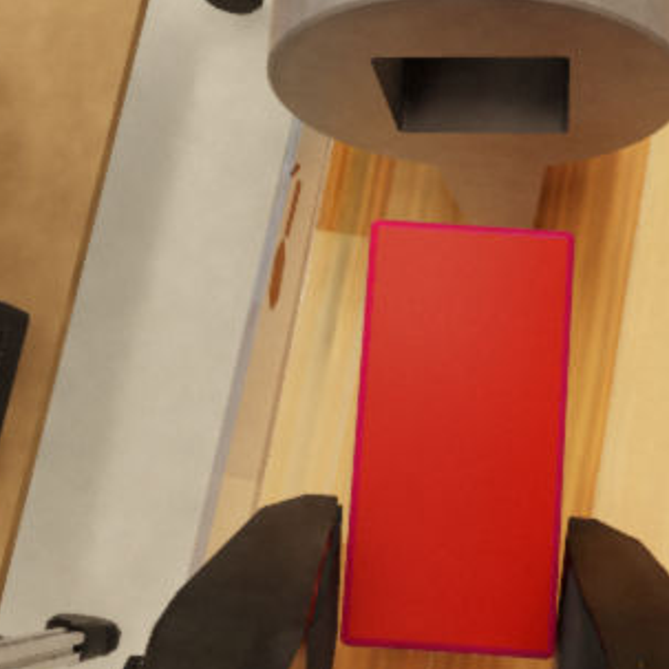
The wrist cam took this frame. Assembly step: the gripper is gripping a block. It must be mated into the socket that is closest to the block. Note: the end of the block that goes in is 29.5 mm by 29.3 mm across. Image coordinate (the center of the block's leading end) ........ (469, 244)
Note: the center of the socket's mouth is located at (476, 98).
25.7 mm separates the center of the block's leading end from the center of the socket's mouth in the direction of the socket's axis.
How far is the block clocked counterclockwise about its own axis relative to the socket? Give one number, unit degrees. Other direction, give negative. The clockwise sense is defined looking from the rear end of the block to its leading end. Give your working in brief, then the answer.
Across its leading end, its midline runs from (375, 238) to (563, 250)
Matched to the socket, that would run from (377, 241) to (563, 248)
So it's rolled about 8° clockwise
So: -8
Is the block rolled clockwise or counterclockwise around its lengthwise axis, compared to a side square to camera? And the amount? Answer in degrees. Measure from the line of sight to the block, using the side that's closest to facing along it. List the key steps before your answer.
Across its leading end, its midline runs from (375, 238) to (563, 250)
Square to the camera, that would run from (375, 239) to (563, 250)
So it's rolled about 2° clockwise
So: clockwise, 2°
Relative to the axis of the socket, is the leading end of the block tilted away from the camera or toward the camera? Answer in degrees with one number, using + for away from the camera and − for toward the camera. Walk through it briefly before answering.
If it were straight, the block would be seen about 74° from end-on
It's seen about 78° from end-on
Its rear end leans 78 - 74 = 4° away from the camera, so its leading end points toward the camera
So: -4
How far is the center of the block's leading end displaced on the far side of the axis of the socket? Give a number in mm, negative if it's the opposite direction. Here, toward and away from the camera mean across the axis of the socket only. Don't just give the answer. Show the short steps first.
Leading end at (469, 244), socket at (476, 98)
Gap along the axis ≈ 25.7 mm
Pushed straight in, it lands at (476, 91)
Its miss has a component of 6.8 px toward the camera
Scale that way ≈ 2.54 px/mm
Offset = 6.8 / 2.54 = 2.7 mm
So: -2.7
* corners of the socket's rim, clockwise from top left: (369, 57), (569, 56), (568, 133), (399, 132)
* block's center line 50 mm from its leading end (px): (449, 568)
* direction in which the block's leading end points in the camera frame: [0.07, -0.99, 0.12]
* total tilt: 4°
